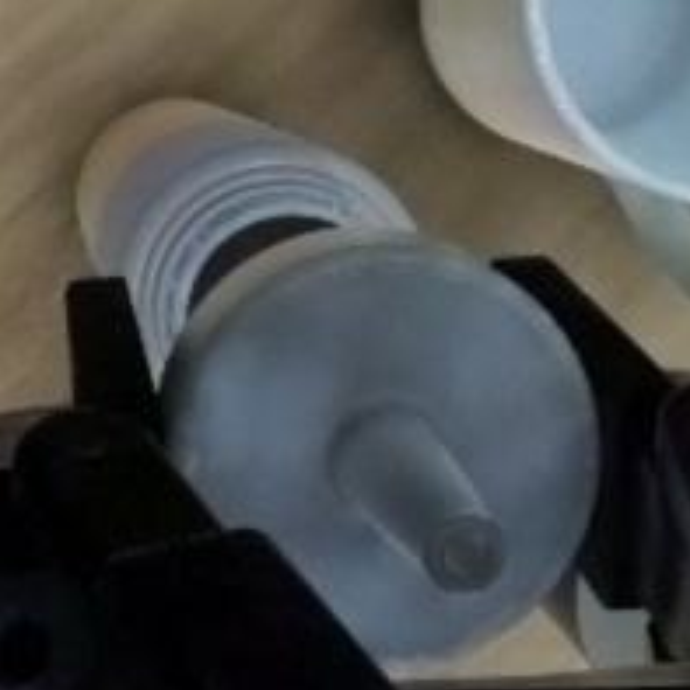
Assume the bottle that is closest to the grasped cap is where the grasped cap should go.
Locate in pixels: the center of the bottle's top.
(292,320)

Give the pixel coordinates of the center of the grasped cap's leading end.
(358,429)

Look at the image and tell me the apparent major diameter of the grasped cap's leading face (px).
413

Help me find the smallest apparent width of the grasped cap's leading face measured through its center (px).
400

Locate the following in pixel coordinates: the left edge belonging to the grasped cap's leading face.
(152,431)

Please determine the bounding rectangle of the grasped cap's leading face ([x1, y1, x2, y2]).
[153, 225, 562, 630]

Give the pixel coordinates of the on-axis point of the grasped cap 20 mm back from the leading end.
(416,495)

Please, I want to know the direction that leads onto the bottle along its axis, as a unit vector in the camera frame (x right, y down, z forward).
[-0.03, -0.06, 1.00]

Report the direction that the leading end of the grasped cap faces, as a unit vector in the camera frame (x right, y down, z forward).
[-0.03, -0.06, 1.00]

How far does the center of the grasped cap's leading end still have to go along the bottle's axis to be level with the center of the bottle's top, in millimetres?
65.7 mm

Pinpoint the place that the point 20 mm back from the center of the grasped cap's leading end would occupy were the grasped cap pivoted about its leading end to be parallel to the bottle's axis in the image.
(415,495)

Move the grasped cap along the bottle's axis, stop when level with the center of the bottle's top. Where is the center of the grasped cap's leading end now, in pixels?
(249,302)

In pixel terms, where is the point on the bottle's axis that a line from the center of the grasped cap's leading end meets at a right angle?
(420,456)

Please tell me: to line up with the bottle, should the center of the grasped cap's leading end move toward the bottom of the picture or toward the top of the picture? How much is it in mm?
2.7 mm down

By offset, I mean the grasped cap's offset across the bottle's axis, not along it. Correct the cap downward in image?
Yes
